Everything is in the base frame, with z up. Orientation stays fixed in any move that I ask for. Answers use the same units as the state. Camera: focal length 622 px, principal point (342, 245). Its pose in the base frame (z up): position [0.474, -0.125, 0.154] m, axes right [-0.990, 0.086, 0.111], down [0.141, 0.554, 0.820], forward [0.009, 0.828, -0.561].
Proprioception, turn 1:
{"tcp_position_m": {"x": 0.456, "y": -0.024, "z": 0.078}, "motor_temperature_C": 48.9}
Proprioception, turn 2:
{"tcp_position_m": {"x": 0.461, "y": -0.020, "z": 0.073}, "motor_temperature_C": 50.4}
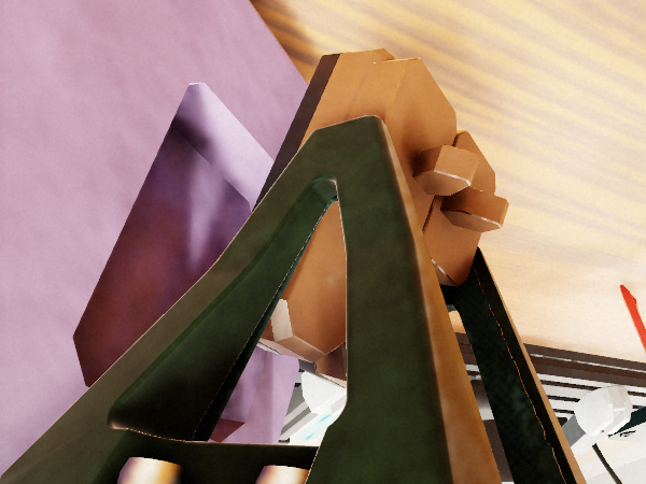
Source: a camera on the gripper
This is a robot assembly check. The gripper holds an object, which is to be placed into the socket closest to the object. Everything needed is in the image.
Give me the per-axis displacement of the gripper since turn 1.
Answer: {"x": 0.005, "y": 0.004, "z": -0.005}
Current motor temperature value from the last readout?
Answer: 50.4 C
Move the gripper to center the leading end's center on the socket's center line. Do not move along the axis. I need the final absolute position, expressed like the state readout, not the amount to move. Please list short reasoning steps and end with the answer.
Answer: Now at {"x": 0.461, "y": -0.020, "z": 0.073}
Move by {"x": 0.008, "y": -0.005, "z": 0.013}
x: 0.461 + 0.008 = 0.469
y: -0.020 - 0.005 = -0.025
z: 0.073 + 0.013 = 0.086
=> {"x": 0.469, "y": -0.025, "z": 0.086}
